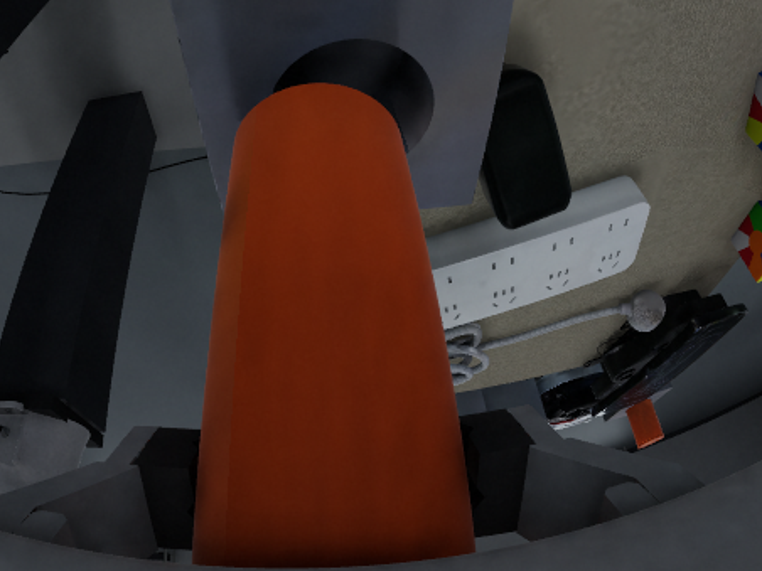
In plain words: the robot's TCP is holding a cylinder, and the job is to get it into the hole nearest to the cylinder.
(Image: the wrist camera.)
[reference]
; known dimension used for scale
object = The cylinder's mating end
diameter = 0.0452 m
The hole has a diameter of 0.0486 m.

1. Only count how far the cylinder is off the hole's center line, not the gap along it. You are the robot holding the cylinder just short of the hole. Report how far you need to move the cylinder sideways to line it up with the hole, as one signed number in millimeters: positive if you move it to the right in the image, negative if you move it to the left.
+12 mm
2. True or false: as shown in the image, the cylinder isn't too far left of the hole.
False
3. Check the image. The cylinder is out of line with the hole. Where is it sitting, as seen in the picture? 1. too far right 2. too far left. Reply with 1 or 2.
2
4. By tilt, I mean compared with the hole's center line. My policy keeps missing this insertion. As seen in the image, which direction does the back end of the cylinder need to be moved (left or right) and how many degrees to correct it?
Right, 4 degrees
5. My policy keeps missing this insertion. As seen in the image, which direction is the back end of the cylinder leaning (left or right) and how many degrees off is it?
Left, 4 degrees
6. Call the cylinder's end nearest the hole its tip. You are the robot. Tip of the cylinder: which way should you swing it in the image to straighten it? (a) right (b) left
b
